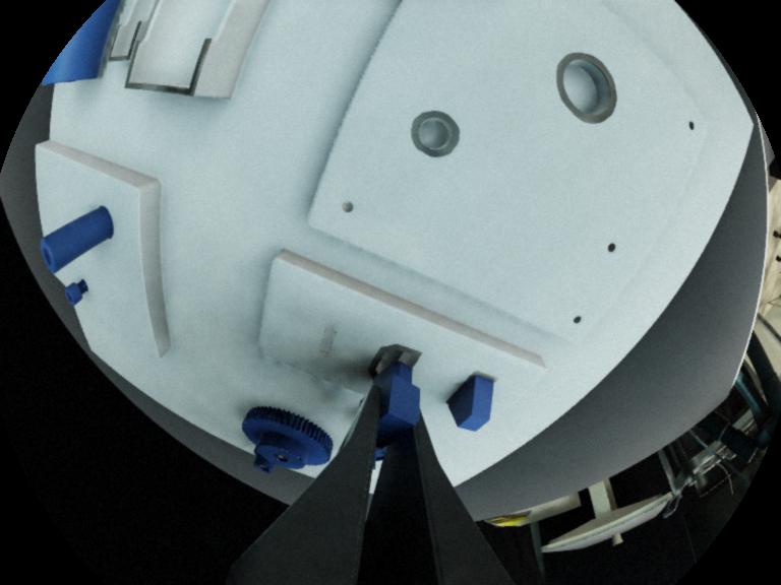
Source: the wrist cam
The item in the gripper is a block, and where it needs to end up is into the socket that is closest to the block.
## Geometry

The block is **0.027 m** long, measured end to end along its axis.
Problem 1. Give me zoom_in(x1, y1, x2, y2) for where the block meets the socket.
zoom_in(320, 320, 450, 450)
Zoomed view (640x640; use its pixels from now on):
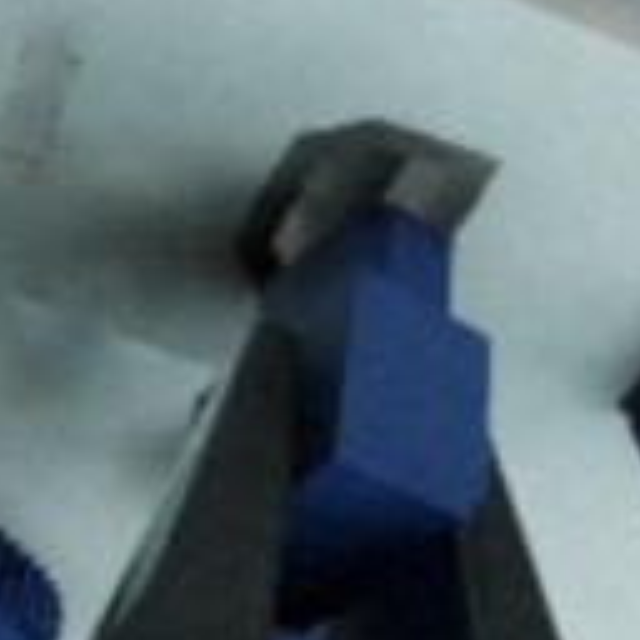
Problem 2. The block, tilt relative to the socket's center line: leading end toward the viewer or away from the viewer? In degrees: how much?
Away, 1°
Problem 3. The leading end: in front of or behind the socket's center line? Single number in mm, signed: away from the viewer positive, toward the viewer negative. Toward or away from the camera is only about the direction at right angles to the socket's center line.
+1.9
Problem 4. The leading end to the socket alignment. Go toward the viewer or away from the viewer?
Toward
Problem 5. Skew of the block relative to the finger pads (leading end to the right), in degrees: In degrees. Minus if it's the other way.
0
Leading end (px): [349, 269]
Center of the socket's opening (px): [351, 226]
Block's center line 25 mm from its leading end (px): [317, 533]
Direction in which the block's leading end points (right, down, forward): [0.09, -0.50, 0.86]
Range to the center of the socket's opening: 11.2 cm
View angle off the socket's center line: 46°
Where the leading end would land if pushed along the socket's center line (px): [352, 242]
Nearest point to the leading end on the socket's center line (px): [347, 252]
